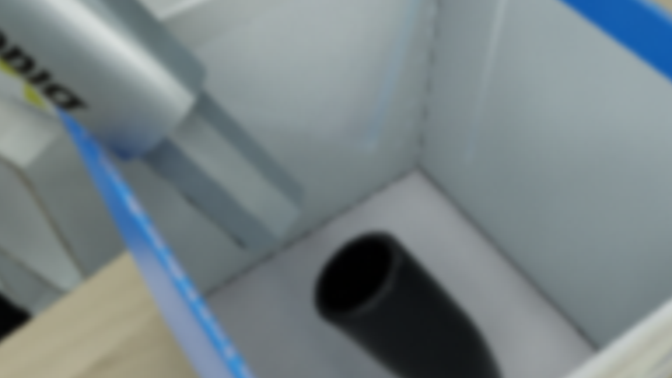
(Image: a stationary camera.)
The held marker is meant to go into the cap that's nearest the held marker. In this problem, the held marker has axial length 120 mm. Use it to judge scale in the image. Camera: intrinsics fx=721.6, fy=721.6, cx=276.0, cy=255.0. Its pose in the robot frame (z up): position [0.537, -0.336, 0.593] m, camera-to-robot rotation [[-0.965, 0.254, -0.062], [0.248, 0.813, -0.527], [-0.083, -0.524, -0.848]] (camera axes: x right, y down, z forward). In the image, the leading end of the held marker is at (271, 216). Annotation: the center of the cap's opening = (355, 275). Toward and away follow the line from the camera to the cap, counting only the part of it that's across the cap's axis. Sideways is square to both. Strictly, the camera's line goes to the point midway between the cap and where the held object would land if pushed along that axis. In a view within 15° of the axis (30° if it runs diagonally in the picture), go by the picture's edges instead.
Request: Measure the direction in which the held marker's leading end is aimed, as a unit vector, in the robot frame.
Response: [-0.51, 0.34, -0.79]

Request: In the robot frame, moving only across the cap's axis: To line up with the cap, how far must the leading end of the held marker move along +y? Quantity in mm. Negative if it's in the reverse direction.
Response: 0.0

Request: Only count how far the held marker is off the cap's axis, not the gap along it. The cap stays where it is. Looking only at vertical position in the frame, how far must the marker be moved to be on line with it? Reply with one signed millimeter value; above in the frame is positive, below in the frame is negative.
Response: +2.8 mm

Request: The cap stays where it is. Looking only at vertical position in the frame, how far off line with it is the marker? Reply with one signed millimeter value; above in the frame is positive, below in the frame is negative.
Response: -2.8 mm

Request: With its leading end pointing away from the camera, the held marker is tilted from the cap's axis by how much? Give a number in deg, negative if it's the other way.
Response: 0

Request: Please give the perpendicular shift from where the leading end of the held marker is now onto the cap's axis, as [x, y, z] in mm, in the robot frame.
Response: [-2.6, 0.0, 1.7]

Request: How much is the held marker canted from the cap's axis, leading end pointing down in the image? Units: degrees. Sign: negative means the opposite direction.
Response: 0
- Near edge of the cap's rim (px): (376, 293)
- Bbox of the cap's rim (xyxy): [320, 238, 392, 312]
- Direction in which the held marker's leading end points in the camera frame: [0.64, 0.56, 0.52]
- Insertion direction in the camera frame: [0.64, 0.56, 0.52]
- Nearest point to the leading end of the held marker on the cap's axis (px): (283, 208)
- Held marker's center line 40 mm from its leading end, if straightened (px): (108, 68)
